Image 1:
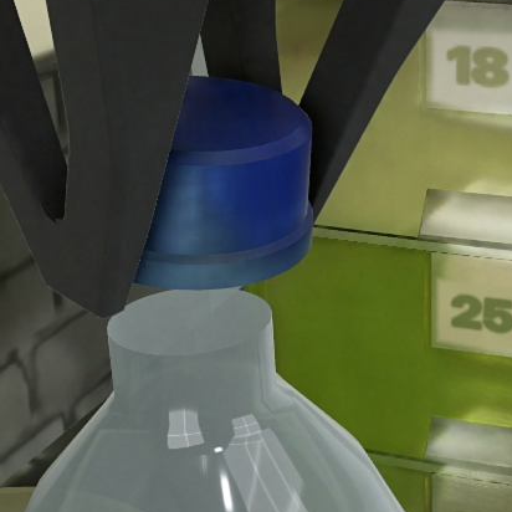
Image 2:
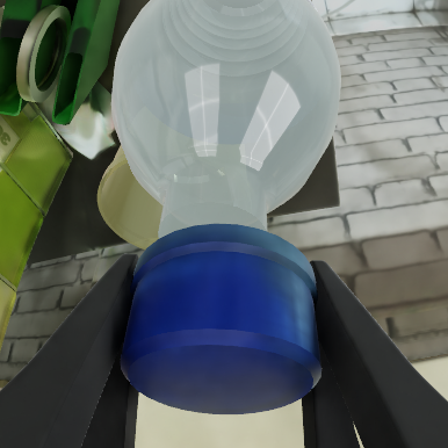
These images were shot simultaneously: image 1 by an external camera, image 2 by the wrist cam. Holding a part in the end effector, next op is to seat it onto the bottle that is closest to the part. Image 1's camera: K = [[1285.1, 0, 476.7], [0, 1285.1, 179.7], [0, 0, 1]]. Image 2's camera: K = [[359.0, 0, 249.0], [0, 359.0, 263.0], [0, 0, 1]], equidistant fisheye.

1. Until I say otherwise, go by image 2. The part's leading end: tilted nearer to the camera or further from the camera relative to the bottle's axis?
further
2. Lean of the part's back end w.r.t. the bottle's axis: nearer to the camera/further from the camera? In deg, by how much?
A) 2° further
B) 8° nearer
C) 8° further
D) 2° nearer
B
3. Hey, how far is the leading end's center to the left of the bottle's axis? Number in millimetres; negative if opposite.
-3.1
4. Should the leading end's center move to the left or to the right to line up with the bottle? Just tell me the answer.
left
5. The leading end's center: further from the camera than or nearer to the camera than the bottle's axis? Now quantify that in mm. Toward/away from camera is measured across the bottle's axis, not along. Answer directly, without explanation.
6.9 mm nearer
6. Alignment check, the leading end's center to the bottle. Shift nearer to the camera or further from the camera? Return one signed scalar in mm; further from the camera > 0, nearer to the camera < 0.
6.9
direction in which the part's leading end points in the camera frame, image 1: [-0.11, 0.91, 0.39]
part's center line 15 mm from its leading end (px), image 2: [221, 360]
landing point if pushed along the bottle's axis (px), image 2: [227, 222]
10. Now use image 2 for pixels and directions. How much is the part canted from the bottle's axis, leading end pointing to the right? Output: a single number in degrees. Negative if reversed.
0
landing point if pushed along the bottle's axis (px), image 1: [203, 337]
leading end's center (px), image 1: [194, 233]
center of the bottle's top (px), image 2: [212, 239]
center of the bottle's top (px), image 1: [190, 319]
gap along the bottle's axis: 17.4 mm
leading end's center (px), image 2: [224, 291]
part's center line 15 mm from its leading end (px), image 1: [197, 142]
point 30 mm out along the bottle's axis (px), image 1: [175, 141]
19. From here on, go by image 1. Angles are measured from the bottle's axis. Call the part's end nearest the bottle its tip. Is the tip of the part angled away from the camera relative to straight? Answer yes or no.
yes
